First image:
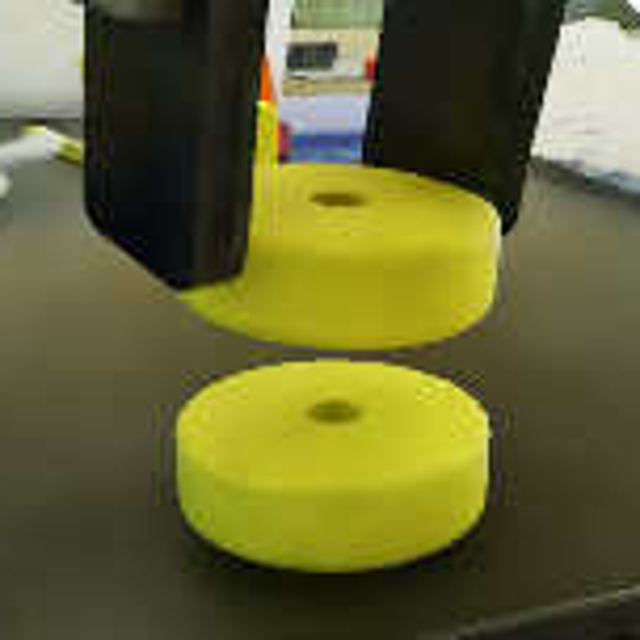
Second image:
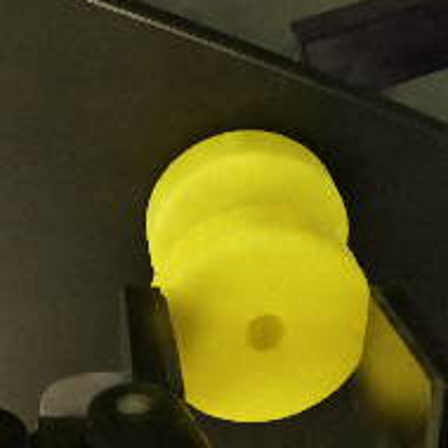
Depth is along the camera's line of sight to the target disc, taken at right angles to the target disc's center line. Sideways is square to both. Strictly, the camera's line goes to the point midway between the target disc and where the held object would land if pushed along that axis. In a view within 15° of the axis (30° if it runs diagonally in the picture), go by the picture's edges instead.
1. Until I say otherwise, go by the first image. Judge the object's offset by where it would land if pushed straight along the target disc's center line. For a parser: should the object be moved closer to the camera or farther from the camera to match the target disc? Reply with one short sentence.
It should be moved closer to the camera.
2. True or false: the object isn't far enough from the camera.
False
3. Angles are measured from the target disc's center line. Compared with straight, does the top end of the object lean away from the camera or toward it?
toward
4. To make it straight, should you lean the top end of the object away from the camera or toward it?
away
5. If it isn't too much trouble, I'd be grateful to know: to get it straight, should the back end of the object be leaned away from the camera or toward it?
Away
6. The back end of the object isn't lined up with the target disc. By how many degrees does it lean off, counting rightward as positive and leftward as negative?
+2.9°
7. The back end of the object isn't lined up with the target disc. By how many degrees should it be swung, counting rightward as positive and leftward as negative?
-2.9°
